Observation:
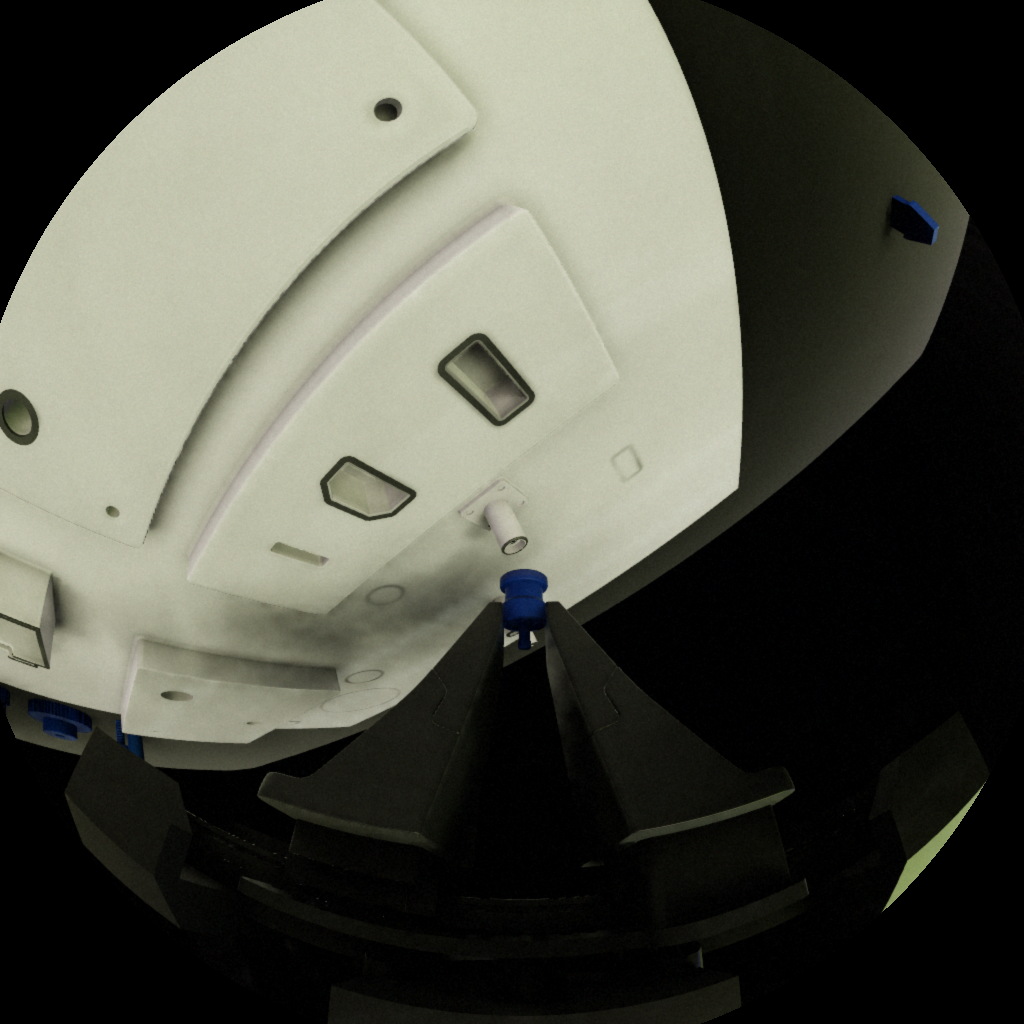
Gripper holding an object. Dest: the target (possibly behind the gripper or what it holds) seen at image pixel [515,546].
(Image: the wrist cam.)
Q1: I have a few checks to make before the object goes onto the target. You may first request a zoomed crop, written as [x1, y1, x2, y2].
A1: [470, 490, 650, 670]
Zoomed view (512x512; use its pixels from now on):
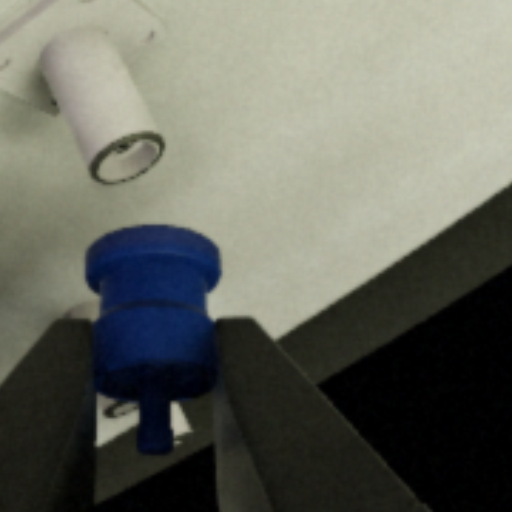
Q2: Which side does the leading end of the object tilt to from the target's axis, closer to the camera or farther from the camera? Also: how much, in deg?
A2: 6° farther
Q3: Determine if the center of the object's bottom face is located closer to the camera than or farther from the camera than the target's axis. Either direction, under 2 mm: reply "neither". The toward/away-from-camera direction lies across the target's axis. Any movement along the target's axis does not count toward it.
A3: Farther
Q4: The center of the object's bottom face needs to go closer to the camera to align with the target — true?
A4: Yes
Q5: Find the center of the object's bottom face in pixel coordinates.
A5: (152,253)
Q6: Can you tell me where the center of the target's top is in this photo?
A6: (128,161)
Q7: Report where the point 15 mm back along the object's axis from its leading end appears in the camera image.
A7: (154,387)
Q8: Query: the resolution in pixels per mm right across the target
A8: 9.8
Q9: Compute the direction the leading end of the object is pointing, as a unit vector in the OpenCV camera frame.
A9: [0.00, -0.81, 0.59]
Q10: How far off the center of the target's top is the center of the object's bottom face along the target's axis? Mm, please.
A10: 6.8 mm
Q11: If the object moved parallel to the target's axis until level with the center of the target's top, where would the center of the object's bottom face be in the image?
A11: (127,201)
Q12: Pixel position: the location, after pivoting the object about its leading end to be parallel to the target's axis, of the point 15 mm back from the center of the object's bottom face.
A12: (212,375)
